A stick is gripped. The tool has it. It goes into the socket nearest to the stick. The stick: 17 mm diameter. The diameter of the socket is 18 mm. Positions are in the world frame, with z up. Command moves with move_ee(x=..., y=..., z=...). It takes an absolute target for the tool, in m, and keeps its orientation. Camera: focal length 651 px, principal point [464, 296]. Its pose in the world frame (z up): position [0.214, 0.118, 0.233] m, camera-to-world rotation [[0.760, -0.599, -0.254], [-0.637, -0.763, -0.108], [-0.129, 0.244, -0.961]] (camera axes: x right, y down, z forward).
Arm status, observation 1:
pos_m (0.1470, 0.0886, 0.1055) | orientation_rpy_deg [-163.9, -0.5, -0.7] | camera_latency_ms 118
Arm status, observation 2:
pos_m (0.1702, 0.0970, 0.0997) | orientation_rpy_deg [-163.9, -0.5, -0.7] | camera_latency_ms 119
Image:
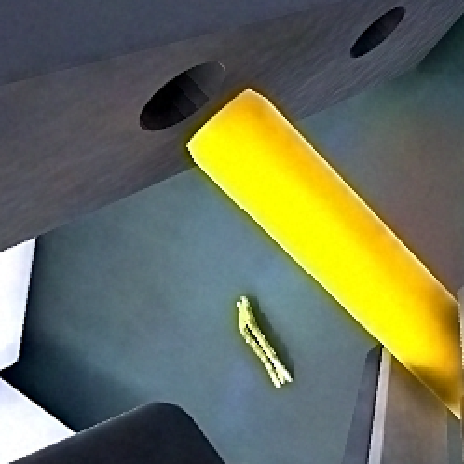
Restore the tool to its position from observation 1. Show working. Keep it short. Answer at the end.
Now at (0.1702, 0.0970, 0.0997)
Move by (-0.0232, -0.0084, 0.0058)
x: 0.1702 - 0.0232 = 0.1470
y: 0.0970 - 0.0084 = 0.0886
z: 0.0997 + 0.0058 = 0.1055
=> move_ee(x=0.1470, y=0.0886, z=0.1055)
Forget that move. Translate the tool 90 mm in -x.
move_ee(x=0.0802, y=0.0970, z=0.0997)
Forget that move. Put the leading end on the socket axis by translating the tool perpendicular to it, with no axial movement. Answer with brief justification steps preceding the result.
Now at (0.1702, 0.0970, 0.0997)
Move by (-0.0022, 0.0000, 0.0008)
x: 0.1702 - 0.0022 = 0.1680
y: 0.0970 + 0.0000 = 0.0970
z: 0.0997 + 0.0008 = 0.1005
=> move_ee(x=0.1680, y=0.0970, z=0.1005)
